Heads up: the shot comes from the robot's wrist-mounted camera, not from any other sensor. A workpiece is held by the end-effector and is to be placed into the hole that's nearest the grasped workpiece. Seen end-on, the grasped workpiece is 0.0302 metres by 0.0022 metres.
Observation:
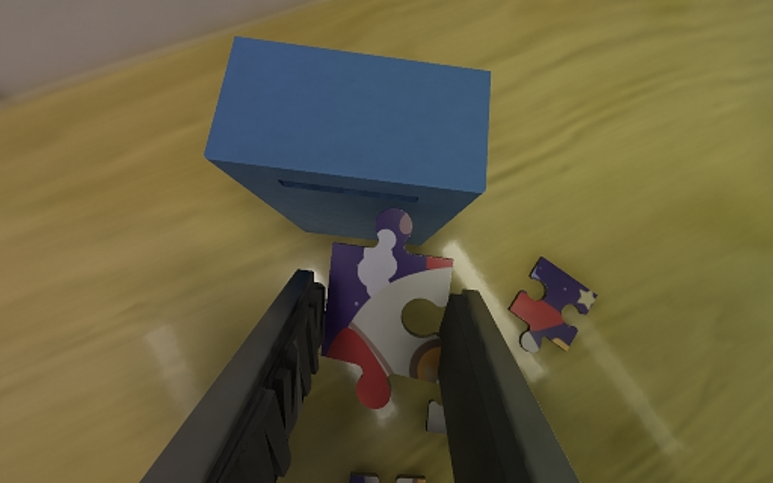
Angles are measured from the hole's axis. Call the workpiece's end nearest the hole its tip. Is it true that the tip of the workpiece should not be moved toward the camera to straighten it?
Yes
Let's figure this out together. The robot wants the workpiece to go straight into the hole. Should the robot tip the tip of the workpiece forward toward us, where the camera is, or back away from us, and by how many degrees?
Back away from us, 14 degrees.
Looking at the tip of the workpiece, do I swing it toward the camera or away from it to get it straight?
Away
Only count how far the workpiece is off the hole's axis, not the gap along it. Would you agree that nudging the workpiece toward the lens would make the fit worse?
No
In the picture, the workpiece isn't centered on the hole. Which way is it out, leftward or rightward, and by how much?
Rightward, 11.5 mm
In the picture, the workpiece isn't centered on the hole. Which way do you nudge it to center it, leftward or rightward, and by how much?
Leftward, 11.5 mm
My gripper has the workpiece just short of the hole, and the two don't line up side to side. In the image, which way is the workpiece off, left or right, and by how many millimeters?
Right, 11.5 mm
